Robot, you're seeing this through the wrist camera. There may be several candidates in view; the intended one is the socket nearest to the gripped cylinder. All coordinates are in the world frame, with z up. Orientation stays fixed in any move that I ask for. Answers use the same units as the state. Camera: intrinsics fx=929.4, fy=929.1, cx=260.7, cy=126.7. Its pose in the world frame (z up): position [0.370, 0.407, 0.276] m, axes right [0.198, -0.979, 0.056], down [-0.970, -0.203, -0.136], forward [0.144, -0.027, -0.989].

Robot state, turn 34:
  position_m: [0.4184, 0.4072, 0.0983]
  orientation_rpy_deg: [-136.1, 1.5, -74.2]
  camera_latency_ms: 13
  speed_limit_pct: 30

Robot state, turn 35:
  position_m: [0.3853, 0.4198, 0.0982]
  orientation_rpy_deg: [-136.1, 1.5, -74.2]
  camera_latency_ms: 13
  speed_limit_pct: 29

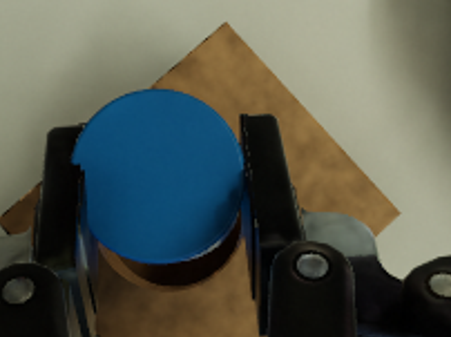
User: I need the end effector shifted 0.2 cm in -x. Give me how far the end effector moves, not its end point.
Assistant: [-0.0020, 0.0000, 0.0000]
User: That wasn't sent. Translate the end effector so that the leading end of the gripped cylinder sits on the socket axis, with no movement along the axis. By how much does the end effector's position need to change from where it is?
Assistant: [-0.0043, 0.0008, 0.0000]
